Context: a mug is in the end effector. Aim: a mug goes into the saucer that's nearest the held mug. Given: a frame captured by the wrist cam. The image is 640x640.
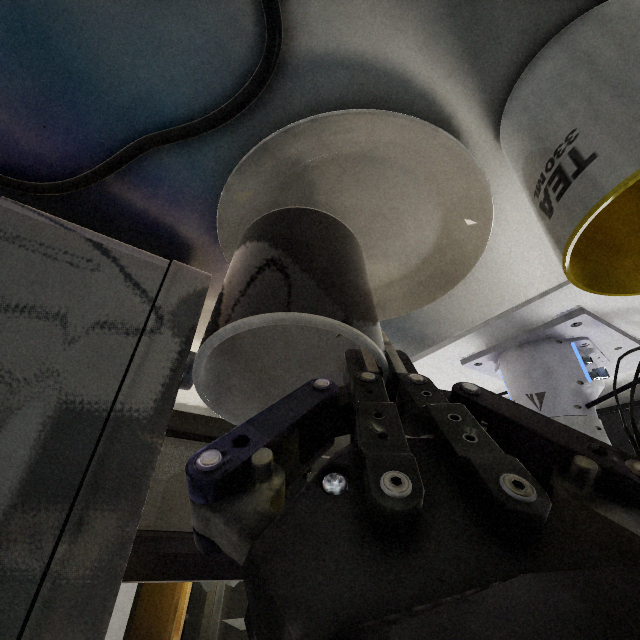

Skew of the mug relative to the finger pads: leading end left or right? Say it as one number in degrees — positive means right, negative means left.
-1
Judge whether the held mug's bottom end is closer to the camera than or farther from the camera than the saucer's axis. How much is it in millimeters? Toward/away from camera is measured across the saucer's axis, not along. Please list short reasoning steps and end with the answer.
Leading end at (300, 266), saucer at (350, 253)
Gap along the axis ≈ 19.0 mm
Pushed straight in, it lands at (302, 246)
Its miss has a component of 4.5 px closer to the camera
Scale that way ≈ 1.02 px/mm
Offset = 4.5 / 1.02 = 4.4 mm
Final answer: closer, 4.4 mm
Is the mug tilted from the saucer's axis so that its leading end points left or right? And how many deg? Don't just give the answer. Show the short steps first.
Leading end at (300, 266)
50 mm back along its center line: (297, 314)
If it were straight, that would be at (294, 328)
The difference has a component of 3.8 px right
At about 1.72 px/mm, that's 3.8 / 1.72 = 2.2 mm
Its rear end leans asin(2.2 / 50) = 3° that way, so its leading end points left
Final answer: left, 3 degrees
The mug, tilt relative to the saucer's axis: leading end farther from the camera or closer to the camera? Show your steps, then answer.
If it were straight, the mug would be seen about 47° from end-on
It's seen about 33° from end-on
Its rear end leans 47 - 33 = 14° closer to the camera, so its leading end points farther from the camera
Final answer: farther
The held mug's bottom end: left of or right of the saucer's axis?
left
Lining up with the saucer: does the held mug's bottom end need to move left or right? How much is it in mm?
right, 34.5 mm
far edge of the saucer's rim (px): (341, 322)
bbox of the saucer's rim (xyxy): [221, 117, 490, 322]
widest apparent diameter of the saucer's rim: 270 px
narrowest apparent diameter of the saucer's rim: 204 px
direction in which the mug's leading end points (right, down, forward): [-0.01, -0.67, 0.74]
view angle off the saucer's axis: 45 degrees
